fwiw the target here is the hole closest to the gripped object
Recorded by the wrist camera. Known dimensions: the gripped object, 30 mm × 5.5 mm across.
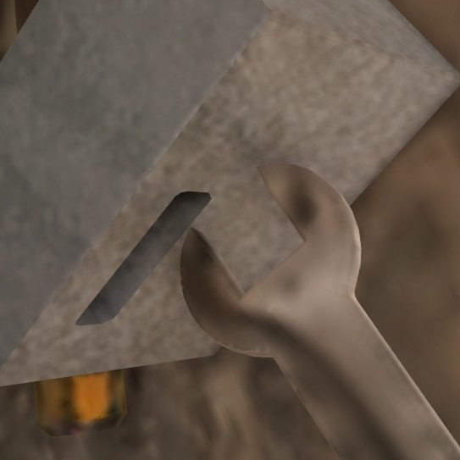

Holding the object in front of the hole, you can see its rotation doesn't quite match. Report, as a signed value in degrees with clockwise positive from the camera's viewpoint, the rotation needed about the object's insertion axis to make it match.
-16 degrees
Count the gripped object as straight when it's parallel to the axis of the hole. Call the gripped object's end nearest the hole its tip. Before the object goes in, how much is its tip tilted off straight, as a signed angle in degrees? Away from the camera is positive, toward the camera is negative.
+4°
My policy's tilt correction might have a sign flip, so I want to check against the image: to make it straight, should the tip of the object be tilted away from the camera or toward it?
The tip should be tilted toward the camera.
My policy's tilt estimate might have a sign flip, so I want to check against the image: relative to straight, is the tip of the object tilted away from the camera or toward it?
The tip is tilted away from the camera.
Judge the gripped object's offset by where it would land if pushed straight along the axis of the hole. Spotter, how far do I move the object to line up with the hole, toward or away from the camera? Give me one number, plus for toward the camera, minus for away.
-6 mm
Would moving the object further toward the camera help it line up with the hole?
No
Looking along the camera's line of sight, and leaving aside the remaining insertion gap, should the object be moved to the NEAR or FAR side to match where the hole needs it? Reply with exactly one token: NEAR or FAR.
FAR
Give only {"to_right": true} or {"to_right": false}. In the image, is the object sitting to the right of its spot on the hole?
{"to_right": true}
